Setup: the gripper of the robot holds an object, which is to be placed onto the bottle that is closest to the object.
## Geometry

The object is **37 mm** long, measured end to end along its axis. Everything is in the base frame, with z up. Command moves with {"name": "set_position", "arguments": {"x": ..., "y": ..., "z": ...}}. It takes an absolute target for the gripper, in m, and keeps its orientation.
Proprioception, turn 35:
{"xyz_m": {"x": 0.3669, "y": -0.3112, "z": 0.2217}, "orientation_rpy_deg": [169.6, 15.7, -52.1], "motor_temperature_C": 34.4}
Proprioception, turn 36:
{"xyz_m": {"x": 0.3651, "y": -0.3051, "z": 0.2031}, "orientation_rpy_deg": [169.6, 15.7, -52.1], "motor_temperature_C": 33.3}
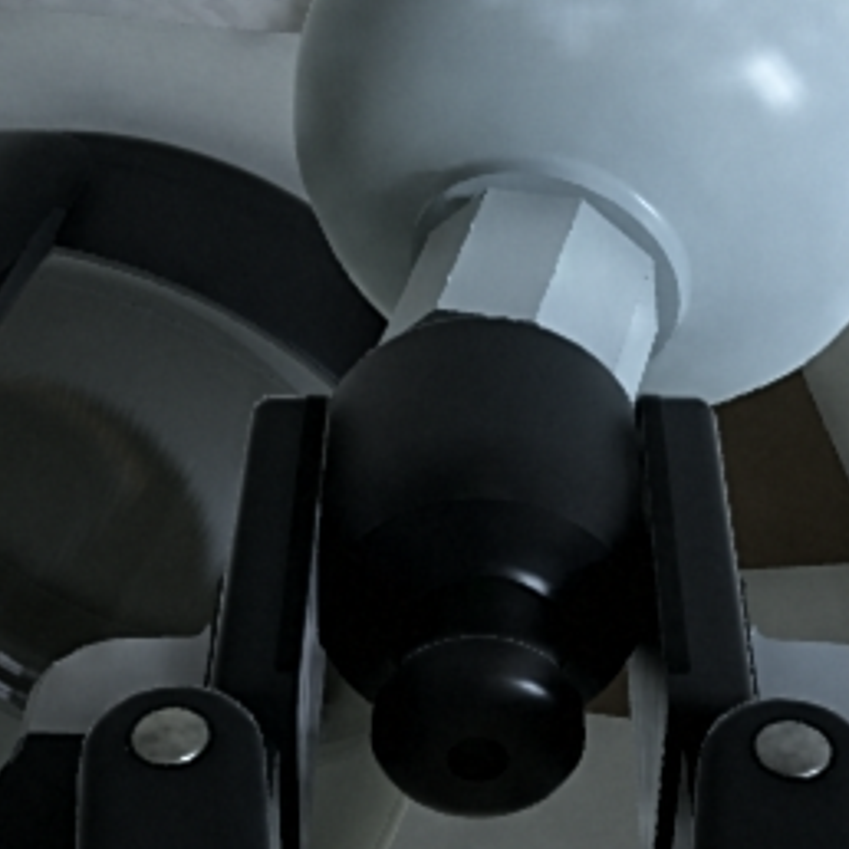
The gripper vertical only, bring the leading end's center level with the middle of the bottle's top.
{"name": "set_position", "arguments": {"x": 0.3651, "y": -0.3051, "z": 0.1983}}
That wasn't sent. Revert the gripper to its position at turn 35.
{"name": "set_position", "arguments": {"x": 0.3669, "y": -0.3112, "z": 0.2217}}
